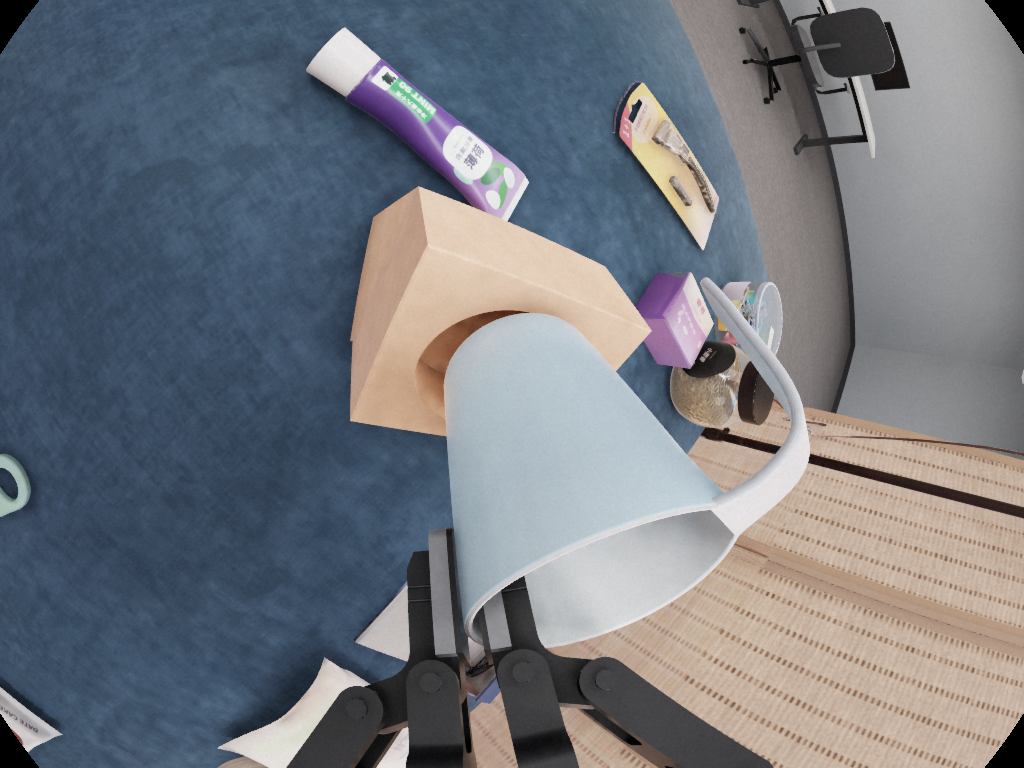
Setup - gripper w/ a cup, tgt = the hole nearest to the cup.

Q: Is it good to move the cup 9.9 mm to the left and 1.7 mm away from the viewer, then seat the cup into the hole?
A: Not yet. Tilt the cup's back end 9° away from the viewer, pivoting on its leading end. Then make that move, and push it straight in.

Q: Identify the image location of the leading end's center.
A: (519, 378)

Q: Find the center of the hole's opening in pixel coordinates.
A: (494, 374)

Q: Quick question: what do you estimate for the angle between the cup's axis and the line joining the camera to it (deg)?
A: 40

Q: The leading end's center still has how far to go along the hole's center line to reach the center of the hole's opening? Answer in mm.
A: 8.3 mm

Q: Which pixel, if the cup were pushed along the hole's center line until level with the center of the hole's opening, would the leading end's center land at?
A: (514, 364)

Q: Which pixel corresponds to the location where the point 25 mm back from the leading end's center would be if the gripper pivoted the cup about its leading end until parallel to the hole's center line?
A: (535, 423)
